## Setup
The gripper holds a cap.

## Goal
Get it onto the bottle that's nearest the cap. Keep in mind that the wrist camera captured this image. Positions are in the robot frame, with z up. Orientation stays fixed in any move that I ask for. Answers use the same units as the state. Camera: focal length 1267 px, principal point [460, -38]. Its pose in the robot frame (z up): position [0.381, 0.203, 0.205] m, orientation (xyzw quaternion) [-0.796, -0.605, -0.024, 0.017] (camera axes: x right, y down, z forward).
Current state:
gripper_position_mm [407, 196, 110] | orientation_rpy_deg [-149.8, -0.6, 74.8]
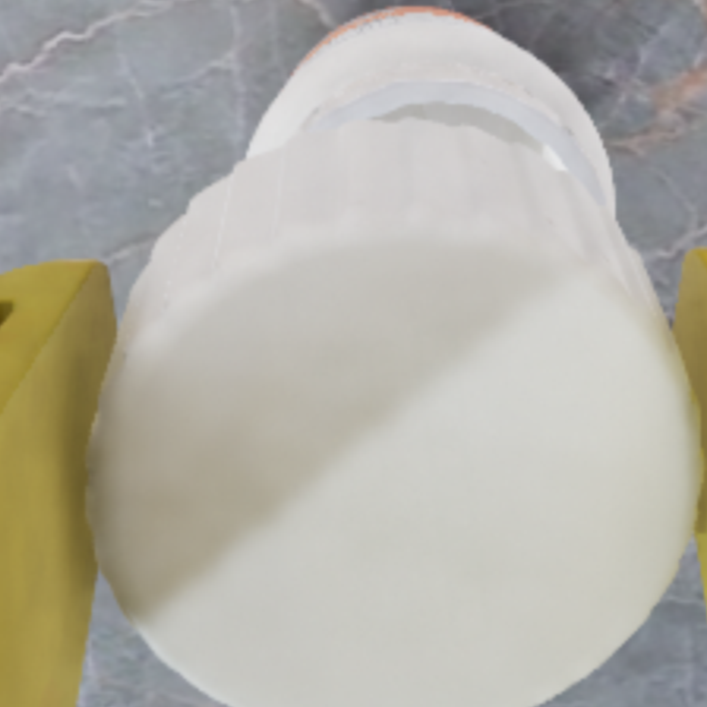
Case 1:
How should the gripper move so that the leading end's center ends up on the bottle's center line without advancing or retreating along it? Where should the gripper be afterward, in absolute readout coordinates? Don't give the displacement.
[406, 201, 110]
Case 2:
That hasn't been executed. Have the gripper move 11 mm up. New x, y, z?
[407, 196, 121]
